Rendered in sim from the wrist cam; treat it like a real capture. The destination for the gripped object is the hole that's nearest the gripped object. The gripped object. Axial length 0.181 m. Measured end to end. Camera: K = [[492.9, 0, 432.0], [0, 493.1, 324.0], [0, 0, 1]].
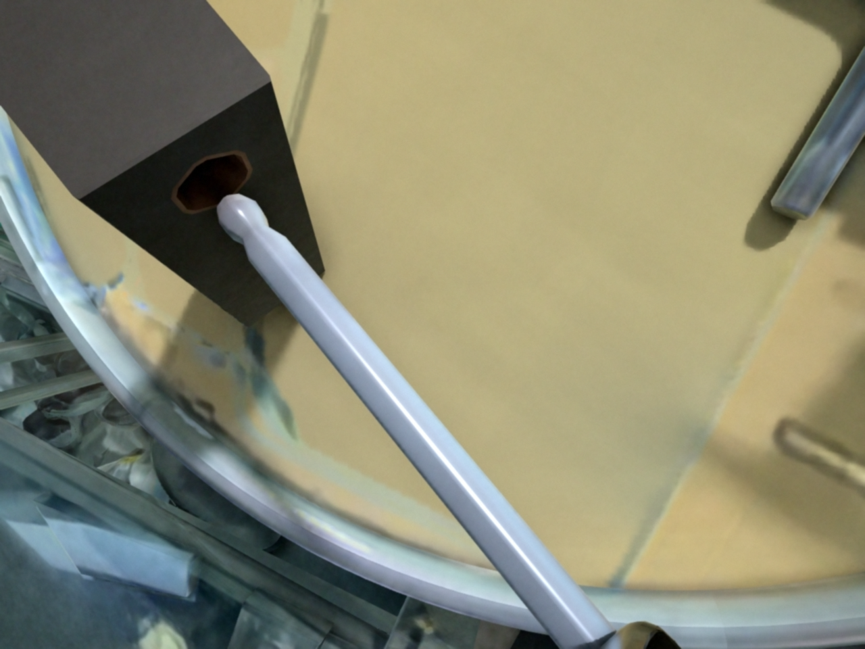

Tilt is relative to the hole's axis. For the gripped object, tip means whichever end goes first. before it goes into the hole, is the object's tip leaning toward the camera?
no
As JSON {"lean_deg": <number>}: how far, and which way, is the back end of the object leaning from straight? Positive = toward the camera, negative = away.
{"lean_deg": 11}
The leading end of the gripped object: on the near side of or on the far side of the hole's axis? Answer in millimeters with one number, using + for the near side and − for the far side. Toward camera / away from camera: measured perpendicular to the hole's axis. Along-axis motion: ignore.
-3.7
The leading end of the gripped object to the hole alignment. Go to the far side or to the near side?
Near side
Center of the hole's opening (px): x=214, y=183
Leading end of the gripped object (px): x=231, y=205
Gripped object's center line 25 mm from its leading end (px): x=326, y=320
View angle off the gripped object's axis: 52 degrees
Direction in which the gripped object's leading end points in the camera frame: [-0.65, -0.72, 0.24]
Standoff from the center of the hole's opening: 2.5 mm
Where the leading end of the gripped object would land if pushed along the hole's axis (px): x=221, y=193
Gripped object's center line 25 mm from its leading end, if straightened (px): x=331, y=327
